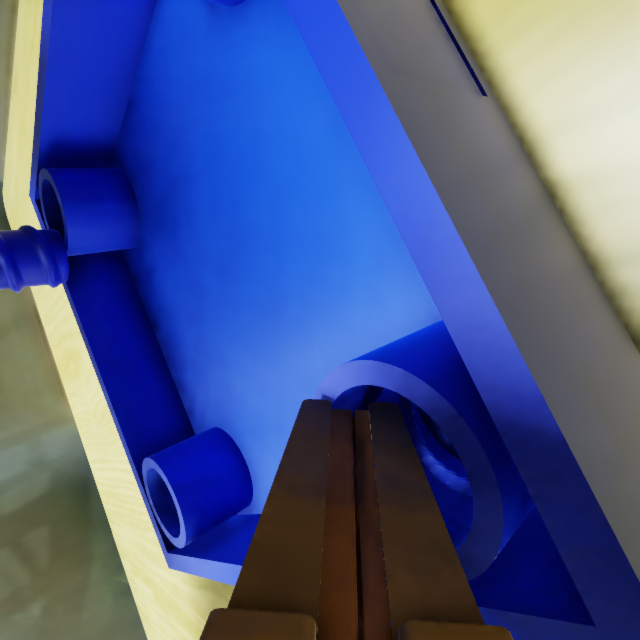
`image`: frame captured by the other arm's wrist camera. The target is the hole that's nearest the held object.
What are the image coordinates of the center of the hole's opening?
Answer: (52, 213)

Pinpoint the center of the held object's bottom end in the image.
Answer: (60, 256)

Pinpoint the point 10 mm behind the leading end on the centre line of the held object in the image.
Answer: (29, 258)

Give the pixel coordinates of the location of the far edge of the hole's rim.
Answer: (45, 215)

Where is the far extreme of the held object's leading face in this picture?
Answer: (53, 256)

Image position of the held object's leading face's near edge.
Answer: (67, 257)

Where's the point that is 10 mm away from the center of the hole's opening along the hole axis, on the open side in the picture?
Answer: (20, 215)

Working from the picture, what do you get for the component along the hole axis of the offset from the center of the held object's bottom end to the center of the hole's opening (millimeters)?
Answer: 0.8

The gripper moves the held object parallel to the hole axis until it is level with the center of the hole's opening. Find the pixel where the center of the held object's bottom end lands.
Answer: (62, 256)

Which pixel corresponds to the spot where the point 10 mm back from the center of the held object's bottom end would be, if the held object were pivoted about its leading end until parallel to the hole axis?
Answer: (29, 260)

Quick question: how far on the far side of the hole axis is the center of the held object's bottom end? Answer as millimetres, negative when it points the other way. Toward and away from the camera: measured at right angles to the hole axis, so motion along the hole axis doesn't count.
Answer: 0.3

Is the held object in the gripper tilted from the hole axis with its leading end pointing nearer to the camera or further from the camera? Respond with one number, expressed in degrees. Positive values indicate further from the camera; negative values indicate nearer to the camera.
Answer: 1

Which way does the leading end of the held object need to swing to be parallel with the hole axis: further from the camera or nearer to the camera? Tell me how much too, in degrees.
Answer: 1° nearer

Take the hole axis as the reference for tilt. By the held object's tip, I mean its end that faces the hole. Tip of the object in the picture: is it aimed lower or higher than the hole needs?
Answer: lower

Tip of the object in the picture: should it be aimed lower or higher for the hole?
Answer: higher

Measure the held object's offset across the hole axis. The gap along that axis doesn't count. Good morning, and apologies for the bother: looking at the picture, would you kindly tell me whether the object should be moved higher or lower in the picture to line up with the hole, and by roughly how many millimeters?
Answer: Higher, by 15.7 mm

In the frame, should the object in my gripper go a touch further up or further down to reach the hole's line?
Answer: up
